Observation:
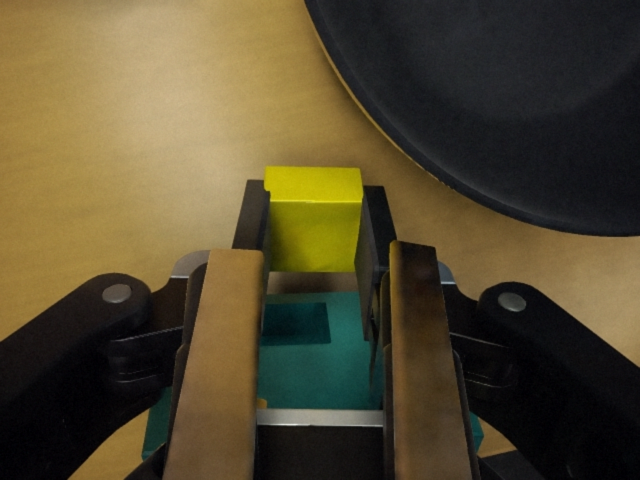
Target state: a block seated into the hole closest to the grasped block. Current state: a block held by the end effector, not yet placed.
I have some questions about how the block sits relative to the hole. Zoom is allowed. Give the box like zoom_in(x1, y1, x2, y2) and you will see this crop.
zoom_in(160, 130, 440, 410)
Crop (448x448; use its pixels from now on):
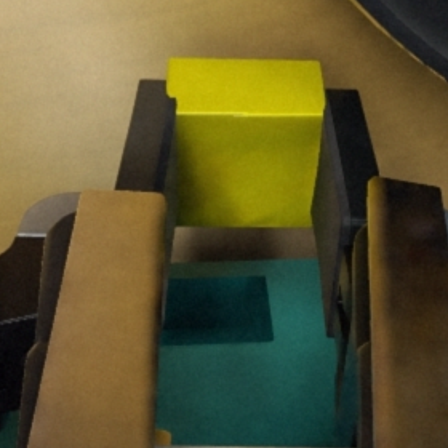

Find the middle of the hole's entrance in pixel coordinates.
(199,310)

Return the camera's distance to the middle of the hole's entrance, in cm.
17.6 cm

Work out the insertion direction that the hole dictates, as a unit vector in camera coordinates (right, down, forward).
[-0.04, 0.78, 0.63]

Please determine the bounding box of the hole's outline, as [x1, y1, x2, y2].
[126, 275, 274, 347]

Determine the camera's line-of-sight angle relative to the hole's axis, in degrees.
42

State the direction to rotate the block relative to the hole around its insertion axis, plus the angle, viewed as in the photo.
counterclockwise, 3°

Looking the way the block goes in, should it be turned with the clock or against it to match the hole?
Against it

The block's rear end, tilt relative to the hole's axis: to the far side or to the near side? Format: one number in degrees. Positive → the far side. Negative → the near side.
-4

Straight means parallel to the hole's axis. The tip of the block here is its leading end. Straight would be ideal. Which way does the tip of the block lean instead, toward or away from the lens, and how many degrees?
Away from the lens, 4°

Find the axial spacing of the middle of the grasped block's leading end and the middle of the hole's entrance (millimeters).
27

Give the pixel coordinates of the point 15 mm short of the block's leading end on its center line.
(242,136)

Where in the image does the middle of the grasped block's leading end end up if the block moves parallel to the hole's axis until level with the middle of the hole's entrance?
(235,299)

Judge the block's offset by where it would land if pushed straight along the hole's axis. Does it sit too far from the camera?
Yes.

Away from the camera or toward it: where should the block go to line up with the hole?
Toward it

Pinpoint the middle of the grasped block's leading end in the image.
(239,198)

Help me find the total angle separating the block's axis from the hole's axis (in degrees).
4
